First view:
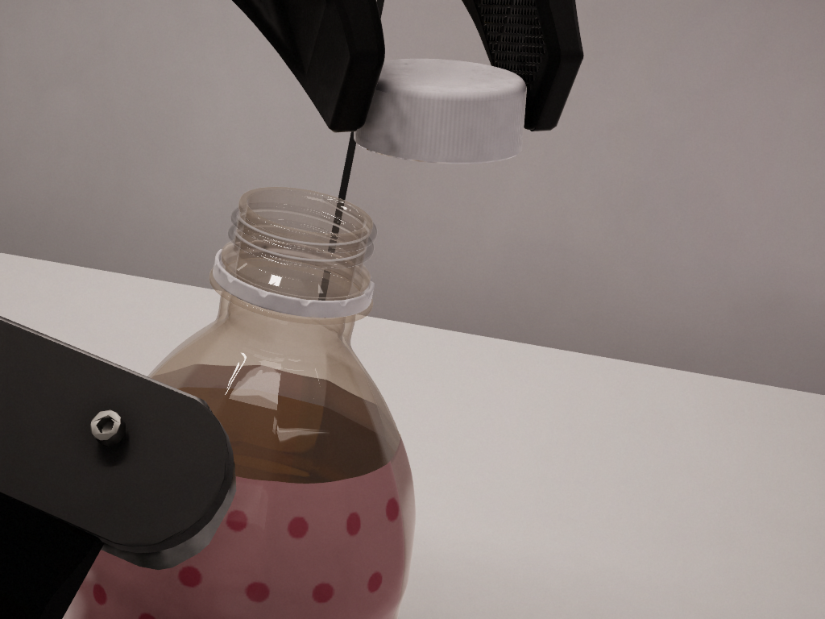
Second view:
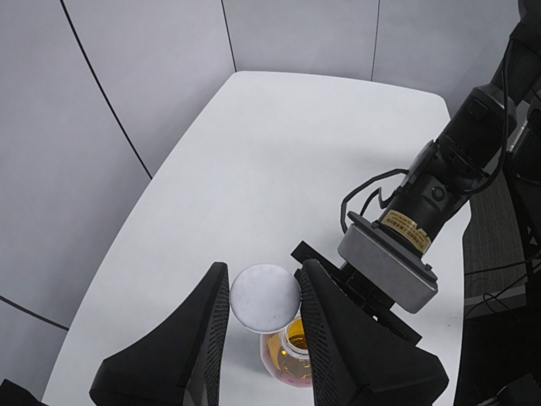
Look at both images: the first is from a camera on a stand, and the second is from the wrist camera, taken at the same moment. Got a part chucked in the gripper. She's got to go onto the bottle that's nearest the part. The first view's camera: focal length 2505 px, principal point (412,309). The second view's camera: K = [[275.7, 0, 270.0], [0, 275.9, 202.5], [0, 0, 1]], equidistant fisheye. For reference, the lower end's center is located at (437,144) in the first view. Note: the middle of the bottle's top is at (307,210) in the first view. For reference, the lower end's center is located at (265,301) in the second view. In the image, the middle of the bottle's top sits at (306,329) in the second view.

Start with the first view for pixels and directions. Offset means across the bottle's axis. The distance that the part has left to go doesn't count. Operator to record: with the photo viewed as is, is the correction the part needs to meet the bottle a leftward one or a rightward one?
Leftward
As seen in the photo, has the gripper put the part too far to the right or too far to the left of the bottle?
It has put it too far to the right.
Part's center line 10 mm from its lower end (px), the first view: (441,89)
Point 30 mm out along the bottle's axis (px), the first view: (337,53)
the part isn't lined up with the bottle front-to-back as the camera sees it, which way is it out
forward, toward the camera
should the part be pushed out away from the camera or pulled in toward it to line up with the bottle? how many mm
pushed out away from the camera, 3.0 mm
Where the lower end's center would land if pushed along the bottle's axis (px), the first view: (418,237)
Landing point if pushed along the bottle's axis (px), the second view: (269,310)
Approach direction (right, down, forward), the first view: [-0.19, 0.92, 0.35]
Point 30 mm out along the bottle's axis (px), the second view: (307,315)
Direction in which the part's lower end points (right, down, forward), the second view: [0.00, 0.50, 0.86]
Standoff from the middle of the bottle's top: 18.0 mm
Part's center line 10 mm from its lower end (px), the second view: (265,297)
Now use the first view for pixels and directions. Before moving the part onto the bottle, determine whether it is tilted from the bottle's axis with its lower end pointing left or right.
Right
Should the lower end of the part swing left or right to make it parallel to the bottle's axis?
Left
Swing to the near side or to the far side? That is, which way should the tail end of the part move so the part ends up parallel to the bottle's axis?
Near side
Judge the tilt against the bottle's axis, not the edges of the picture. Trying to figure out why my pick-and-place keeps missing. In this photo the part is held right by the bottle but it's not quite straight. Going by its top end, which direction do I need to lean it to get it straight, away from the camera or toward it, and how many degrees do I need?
Toward the camera, 4°
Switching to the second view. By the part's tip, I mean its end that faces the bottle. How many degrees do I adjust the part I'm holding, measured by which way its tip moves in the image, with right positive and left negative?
6°
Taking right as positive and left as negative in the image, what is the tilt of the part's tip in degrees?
-6°
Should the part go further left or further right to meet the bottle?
right
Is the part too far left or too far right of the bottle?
left
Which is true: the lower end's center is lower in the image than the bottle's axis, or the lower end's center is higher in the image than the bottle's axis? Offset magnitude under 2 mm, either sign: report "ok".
Higher
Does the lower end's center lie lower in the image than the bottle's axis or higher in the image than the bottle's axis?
Higher
